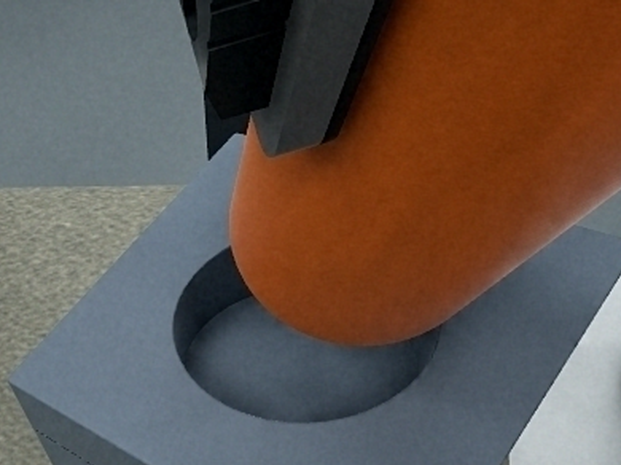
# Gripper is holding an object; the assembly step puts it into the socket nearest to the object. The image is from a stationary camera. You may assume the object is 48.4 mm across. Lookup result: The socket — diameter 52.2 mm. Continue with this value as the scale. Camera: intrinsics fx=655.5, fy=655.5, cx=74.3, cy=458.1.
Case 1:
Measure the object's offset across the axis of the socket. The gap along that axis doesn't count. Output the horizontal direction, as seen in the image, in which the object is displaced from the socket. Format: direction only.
right

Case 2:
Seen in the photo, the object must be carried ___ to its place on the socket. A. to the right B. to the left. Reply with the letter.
B

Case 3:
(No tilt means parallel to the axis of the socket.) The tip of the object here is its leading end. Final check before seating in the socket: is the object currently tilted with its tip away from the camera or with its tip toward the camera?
It is tilted with its tip 21° away from the camera.

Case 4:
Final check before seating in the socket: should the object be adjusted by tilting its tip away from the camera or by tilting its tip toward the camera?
It should be adjusted by tilting its tip 21° toward the camera.

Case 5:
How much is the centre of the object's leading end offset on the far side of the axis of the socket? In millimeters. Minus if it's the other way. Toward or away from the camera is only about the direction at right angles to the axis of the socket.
9

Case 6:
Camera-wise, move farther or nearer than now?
Nearer

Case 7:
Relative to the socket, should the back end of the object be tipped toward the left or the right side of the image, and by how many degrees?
Toward the left side, 11 degrees

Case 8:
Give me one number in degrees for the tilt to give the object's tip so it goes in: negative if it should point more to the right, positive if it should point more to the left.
-11°

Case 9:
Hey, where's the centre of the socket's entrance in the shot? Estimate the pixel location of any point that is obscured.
(299, 315)

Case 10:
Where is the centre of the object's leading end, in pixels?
(359, 222)

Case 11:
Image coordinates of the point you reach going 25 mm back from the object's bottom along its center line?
(410, 143)

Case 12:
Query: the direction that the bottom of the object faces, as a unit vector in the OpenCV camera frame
[0.12, 0.12, 0.99]

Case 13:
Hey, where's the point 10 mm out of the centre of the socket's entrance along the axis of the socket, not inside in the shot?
(302, 281)

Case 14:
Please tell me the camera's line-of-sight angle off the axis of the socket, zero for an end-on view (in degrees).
41

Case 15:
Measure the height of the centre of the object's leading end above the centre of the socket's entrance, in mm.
17

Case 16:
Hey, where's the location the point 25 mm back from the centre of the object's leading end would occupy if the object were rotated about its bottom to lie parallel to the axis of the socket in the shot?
(381, 95)

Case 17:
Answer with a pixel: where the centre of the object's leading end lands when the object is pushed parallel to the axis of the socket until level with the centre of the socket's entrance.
(348, 285)
